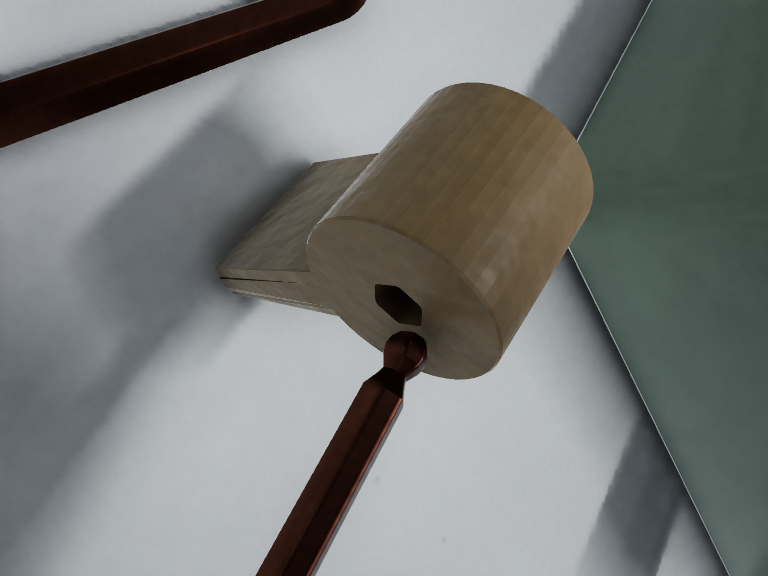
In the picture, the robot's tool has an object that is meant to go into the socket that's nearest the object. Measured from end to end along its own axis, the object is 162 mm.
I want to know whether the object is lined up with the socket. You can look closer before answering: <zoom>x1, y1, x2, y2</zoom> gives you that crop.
<zoom>280, 240, 530, 490</zoom>
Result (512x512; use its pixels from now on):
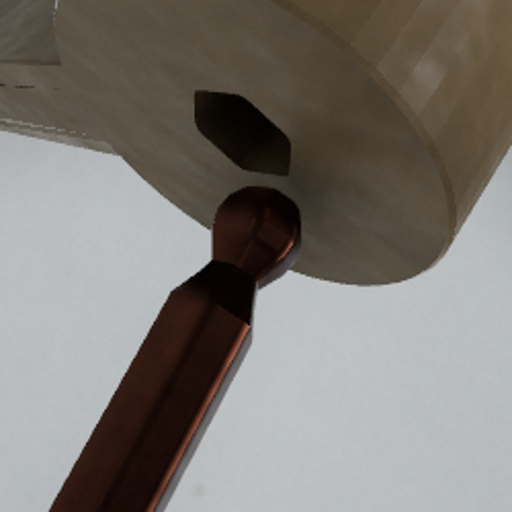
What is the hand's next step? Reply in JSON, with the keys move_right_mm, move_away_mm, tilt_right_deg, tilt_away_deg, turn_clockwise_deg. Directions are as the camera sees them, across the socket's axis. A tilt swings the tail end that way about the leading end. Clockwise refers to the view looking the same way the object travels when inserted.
{"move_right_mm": -6.0, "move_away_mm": -1.7, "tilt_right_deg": -6, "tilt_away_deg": -5, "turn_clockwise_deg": 0}
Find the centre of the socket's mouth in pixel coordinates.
[241, 133]
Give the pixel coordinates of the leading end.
[276, 199]
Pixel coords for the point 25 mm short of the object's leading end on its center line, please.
[144, 439]
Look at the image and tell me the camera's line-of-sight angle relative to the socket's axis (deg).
61°
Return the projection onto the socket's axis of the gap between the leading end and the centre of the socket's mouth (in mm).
3 mm
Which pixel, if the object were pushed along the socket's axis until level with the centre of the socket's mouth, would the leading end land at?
[290, 179]
